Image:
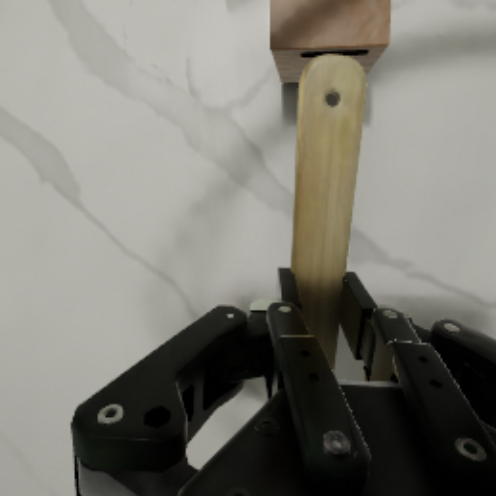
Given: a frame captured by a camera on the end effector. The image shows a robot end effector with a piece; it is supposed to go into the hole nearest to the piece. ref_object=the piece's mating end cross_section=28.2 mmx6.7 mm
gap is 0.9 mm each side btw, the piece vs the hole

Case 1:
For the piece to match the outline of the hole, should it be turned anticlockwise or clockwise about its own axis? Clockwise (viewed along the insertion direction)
anticlockwise
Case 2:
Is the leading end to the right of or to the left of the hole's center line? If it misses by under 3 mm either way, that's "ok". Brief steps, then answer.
Leading end at [335, 55], hole at [334, 53]
Gap along the axis ≈ 3.9 mm
Pushed straight in, it lands at [335, 45]
Its miss has a component of 1.2 px to the right
Scale that way ≈ 2.38 px/mm
Offset = 1.2 / 2.38 = 0.5 mm
Answer: ok
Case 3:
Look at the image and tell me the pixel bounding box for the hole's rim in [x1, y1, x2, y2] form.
[300, 49, 369, 57]
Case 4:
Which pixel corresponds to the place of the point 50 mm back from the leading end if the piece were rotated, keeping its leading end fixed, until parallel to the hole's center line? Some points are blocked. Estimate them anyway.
[332, 176]
